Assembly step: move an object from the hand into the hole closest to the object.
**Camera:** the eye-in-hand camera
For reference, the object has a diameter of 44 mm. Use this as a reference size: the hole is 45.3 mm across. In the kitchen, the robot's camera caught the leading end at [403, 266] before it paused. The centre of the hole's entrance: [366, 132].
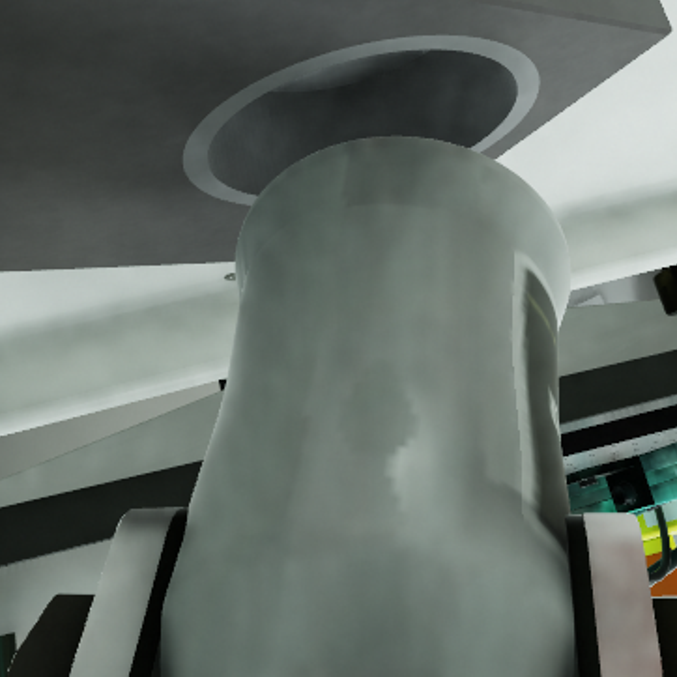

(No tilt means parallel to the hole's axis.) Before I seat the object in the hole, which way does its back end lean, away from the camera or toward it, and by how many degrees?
Toward the camera, by 33 degrees.

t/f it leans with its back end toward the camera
true
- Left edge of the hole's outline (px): [212, 173]
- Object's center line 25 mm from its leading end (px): [390, 422]
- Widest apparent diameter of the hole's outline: 319 px
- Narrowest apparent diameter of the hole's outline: 128 px
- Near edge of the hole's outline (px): [347, 60]
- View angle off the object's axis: 43°
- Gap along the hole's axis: 21 mm
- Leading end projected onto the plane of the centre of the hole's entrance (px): [367, 130]
